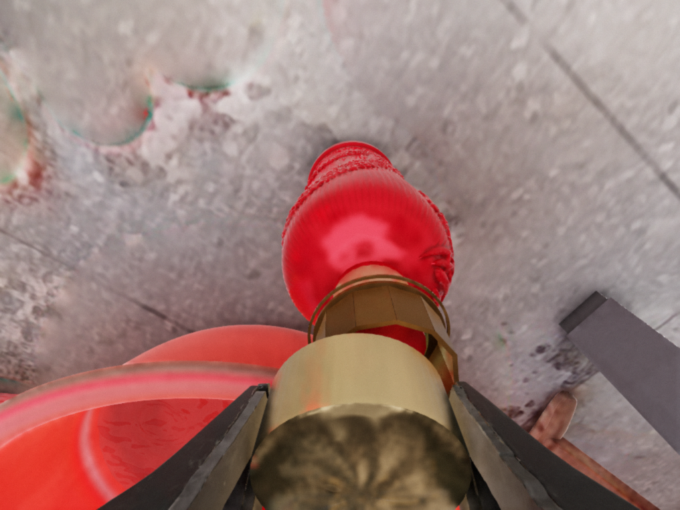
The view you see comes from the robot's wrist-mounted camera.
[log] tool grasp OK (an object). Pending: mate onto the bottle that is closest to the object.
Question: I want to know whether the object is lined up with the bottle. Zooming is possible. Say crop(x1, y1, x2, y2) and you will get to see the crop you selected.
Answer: crop(170, 190, 490, 510)
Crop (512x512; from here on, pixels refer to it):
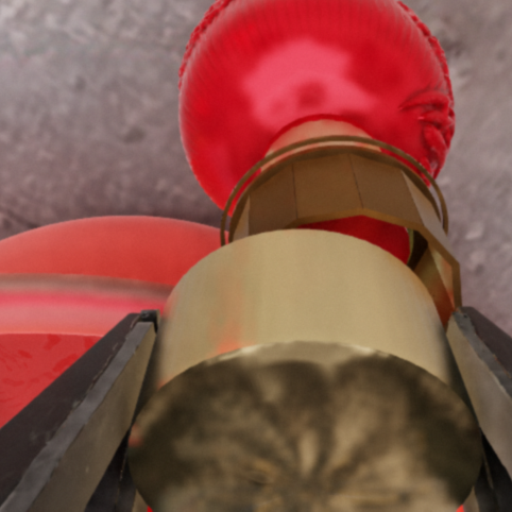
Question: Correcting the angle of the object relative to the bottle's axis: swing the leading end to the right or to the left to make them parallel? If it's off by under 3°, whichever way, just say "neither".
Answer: neither
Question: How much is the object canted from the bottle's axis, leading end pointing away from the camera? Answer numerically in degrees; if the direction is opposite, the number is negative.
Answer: 0
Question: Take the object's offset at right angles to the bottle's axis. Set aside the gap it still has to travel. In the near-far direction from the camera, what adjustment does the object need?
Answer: Move it nearer the camera.
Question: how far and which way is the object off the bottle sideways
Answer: 9.1 mm left
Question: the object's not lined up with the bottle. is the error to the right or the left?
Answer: to the left
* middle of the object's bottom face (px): [298, 339]
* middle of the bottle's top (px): [347, 305]
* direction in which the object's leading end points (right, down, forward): [0.01, -0.42, 0.91]
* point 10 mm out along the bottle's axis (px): [355, 351]
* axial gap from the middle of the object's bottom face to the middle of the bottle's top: 5.3 mm
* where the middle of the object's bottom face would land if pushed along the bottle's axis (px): [297, 315]
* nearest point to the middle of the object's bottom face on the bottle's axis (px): [351, 328]
